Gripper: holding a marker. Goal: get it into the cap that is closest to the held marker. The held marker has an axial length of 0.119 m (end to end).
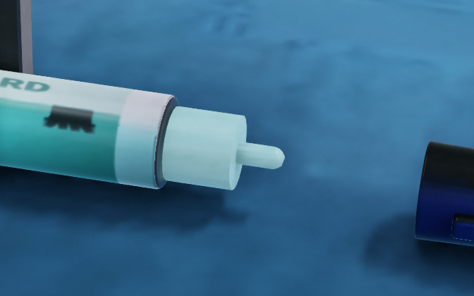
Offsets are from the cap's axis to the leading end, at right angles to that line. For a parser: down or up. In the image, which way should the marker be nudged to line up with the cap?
down

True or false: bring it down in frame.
True
